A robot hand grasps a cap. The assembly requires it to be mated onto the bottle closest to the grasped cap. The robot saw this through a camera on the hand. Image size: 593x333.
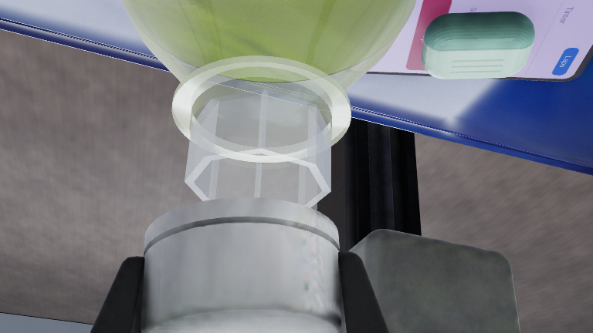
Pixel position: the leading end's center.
[242, 240]

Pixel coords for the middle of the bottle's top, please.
[257, 186]

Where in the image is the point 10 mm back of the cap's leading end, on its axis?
[243, 300]

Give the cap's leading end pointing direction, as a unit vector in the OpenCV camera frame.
[-0.04, -0.87, 0.49]

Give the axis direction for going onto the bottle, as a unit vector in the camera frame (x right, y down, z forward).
[0.03, -0.86, 0.50]

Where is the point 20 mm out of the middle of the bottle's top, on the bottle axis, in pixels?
[249, 300]

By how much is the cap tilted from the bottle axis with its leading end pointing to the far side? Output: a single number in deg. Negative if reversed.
-0.1

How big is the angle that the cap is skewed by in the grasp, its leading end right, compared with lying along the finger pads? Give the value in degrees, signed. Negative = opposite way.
-1.0

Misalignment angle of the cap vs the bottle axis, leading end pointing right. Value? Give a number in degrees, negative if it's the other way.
-4.3
